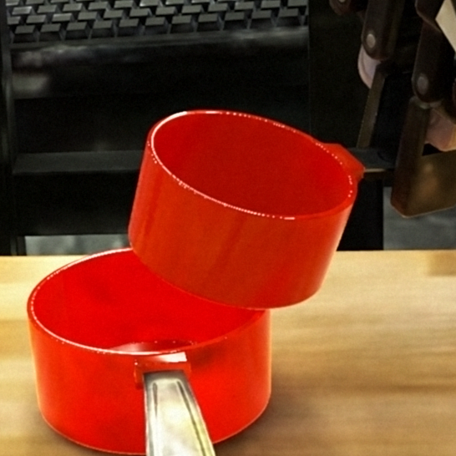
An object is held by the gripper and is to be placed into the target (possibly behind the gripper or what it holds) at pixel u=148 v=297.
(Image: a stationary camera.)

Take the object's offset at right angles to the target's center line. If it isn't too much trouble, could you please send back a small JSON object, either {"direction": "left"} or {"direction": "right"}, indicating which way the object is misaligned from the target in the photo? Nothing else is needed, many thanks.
{"direction": "right"}
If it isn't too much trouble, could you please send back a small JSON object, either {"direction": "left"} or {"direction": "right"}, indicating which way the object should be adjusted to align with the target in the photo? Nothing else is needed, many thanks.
{"direction": "left"}
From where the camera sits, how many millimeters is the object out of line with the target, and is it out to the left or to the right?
23.5 mm, to the right
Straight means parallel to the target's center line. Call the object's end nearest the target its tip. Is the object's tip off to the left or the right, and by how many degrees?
The left, 16°
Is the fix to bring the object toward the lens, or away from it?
Toward the lens, 3.2 mm.
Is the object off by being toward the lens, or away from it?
Away from the lens, 3.2 mm.
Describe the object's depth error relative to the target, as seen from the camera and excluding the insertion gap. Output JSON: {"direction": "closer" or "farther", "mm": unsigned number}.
{"direction": "farther", "mm": 3.2}
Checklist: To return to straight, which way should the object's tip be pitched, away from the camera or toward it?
The tip should be pitched 5° toward the camera.
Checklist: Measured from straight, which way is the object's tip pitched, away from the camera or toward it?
The tip is pitched 5° away from the camera.
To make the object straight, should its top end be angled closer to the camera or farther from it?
It should be angled farther from the camera.
